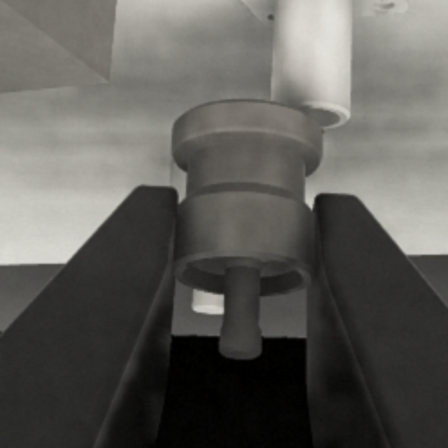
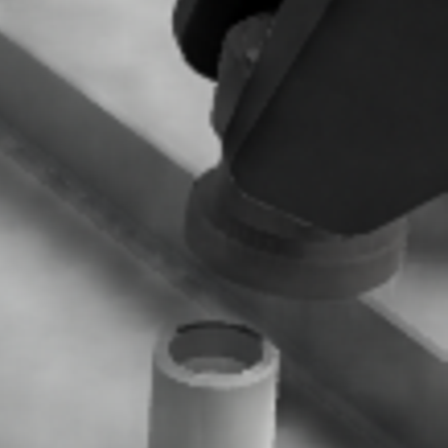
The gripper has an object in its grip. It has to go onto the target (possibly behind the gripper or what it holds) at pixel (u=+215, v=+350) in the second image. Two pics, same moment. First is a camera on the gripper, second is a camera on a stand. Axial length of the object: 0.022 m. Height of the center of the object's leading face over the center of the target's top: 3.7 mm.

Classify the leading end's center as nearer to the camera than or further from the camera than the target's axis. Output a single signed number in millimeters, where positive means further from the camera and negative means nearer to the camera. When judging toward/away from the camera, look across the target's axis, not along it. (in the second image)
7.9
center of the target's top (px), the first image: (310,118)
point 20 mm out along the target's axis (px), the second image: (232,86)
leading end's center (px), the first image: (247,129)
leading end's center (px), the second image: (290,248)
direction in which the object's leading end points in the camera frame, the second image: [-0.03, 0.83, 0.56]
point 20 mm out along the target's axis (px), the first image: (304,310)

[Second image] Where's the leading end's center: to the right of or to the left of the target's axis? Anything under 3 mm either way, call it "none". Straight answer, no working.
right

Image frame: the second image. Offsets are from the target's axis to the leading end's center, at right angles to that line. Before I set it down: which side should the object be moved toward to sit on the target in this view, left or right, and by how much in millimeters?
Left, 4.5 millimeters
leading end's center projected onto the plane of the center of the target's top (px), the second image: (287,295)
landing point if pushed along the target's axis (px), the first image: (248,94)
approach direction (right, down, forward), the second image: [0.07, 0.83, 0.55]
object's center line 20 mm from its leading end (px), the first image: (240,331)

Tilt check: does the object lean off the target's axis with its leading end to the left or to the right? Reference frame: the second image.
left

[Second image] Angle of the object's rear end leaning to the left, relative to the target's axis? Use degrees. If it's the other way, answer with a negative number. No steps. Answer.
-6
